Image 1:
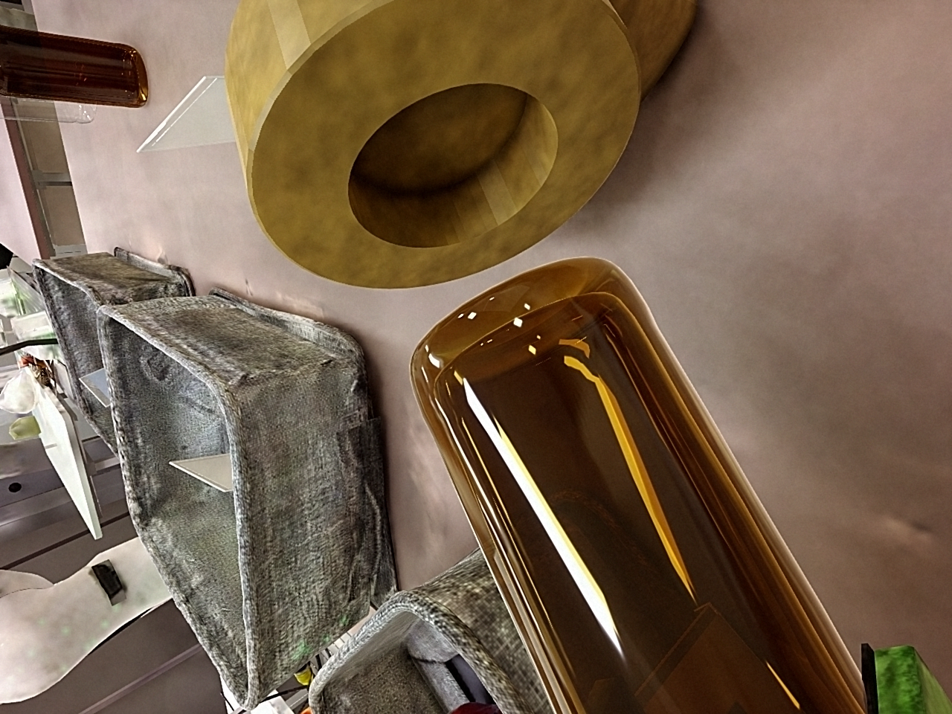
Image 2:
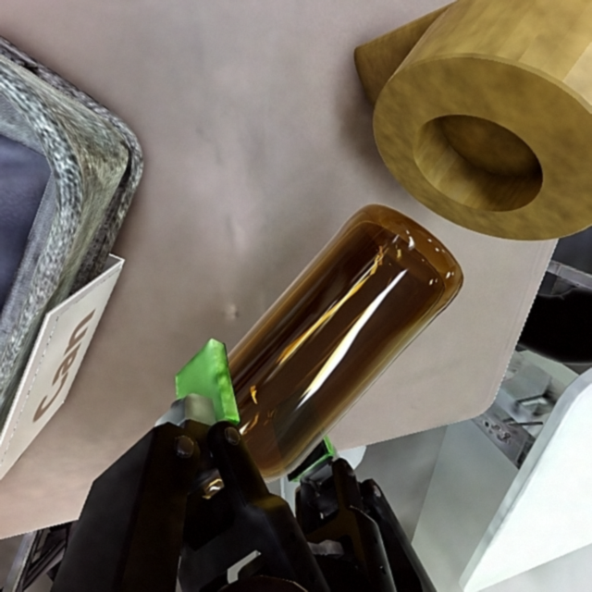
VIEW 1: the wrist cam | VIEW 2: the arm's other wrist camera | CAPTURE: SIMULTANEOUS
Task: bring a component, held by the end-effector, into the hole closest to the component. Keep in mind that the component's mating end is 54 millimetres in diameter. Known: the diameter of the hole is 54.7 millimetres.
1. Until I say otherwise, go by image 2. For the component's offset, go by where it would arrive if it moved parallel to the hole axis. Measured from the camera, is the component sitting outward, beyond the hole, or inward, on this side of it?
Inward

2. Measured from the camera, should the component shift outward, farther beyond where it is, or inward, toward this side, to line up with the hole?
Outward

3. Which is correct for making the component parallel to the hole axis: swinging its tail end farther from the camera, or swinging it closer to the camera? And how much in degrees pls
5° closer

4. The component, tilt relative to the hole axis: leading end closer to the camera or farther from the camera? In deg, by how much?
5° closer

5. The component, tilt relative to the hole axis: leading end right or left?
Right

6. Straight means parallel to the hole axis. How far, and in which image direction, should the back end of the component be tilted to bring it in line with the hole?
6° to the right
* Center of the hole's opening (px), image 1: (456, 179)
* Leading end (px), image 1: (508, 315)
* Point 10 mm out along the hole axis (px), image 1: (469, 210)
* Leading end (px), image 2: (414, 242)
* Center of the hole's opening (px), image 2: (470, 168)
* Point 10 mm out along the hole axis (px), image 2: (456, 187)
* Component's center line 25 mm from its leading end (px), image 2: (373, 286)
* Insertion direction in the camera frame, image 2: [0.60, -0.80, 0.04]
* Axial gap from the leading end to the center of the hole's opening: 40 mm
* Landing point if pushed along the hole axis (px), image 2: (469, 167)
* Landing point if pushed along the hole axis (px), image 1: (454, 182)

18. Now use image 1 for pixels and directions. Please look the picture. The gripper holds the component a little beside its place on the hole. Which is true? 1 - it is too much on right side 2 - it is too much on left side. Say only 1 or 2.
2

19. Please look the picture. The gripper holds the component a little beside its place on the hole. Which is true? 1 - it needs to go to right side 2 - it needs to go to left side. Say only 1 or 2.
1
